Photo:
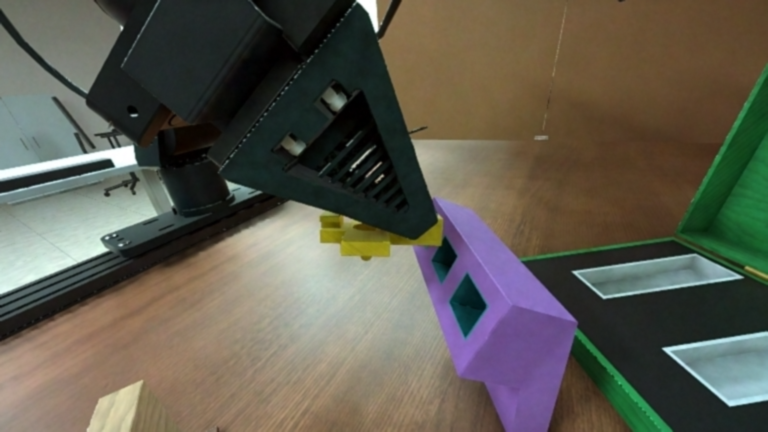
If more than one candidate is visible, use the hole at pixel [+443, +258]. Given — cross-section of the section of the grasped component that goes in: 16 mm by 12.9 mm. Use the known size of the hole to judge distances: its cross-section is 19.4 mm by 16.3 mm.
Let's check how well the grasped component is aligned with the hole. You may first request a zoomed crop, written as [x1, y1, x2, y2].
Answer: [310, 120, 500, 310]
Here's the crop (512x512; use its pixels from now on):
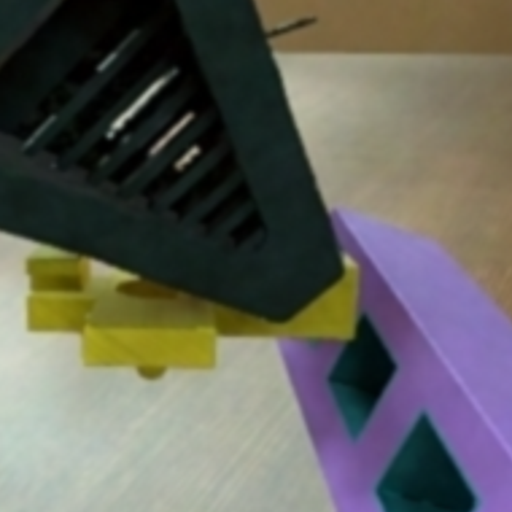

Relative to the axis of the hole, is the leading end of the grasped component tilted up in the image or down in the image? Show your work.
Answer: Leading end at [348, 291]
50 mm back along its center line: [69, 285]
If it were straight, that would be at [79, 203]
The difference has a component of 80.3 px down in the image
At about 5.83 px/mm, that's 80.3 / 5.83 = 13.8 mm
Its tail end leans asin(13.8 / 50) = 16° that way, so its leading end points up in the image
Answer: Up

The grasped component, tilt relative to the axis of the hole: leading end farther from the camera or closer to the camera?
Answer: Closer

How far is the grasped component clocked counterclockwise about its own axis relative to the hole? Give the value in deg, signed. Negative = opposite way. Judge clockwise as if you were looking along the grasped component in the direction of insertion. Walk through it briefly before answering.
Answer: Across its leading end, its midline runs from [345, 326] to [350, 256]
Matched to the hole, that would run from [344, 323] to [351, 259]
So it's rolled about 12° counterclockwise
Answer: 12

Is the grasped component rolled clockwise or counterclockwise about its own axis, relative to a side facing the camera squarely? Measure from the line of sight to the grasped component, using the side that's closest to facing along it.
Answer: Clockwise

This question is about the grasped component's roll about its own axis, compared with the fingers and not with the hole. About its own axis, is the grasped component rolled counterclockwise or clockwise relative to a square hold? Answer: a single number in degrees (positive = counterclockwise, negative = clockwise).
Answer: 12

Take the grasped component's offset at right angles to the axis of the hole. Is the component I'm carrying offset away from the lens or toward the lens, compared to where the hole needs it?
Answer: It's offset toward the lens.

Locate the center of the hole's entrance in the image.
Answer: [359, 373]

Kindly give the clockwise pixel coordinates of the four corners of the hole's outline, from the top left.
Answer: [364, 311], [397, 367], [354, 441], [327, 379]

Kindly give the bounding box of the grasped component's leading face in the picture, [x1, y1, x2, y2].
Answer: [337, 248, 359, 340]

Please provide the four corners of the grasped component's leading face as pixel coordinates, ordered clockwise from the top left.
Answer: [342, 248], [359, 266], [354, 340], [337, 314]

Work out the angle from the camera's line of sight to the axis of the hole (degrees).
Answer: 62

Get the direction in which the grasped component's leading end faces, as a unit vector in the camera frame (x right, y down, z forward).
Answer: [1.00, 0.02, 0.00]

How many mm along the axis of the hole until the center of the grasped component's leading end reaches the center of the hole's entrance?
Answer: 8.3 mm

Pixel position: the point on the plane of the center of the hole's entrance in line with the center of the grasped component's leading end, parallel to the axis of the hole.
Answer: [388, 305]
